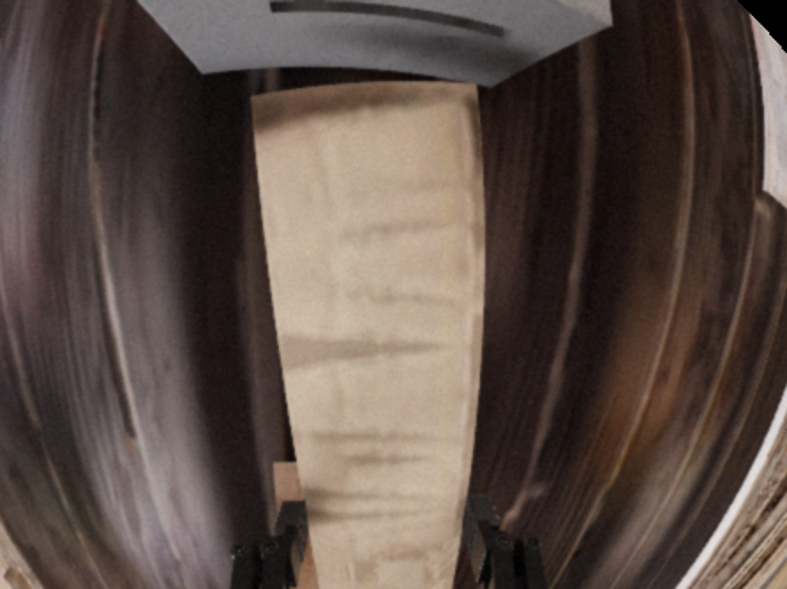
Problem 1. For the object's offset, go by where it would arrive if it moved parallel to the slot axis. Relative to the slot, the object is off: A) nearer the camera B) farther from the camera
B
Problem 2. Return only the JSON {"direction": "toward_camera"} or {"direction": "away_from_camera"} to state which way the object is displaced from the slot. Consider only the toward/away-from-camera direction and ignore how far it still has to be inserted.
{"direction": "away_from_camera"}
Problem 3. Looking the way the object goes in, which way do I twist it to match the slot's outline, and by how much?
Clockwise, 8°
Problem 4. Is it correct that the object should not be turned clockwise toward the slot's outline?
No
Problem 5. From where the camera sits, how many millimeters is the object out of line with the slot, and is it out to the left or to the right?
9 mm, to the left
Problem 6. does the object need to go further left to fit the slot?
no
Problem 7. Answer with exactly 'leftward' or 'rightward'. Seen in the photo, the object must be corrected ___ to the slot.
rightward
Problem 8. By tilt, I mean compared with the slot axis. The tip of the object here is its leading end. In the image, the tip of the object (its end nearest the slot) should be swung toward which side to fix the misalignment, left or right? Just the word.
right
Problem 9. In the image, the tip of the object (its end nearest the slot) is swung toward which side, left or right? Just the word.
left
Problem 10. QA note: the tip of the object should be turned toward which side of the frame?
Right
